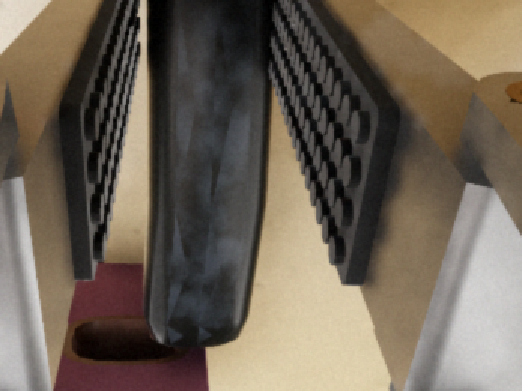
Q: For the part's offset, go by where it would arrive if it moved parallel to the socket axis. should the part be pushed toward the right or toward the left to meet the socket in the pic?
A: toward the left
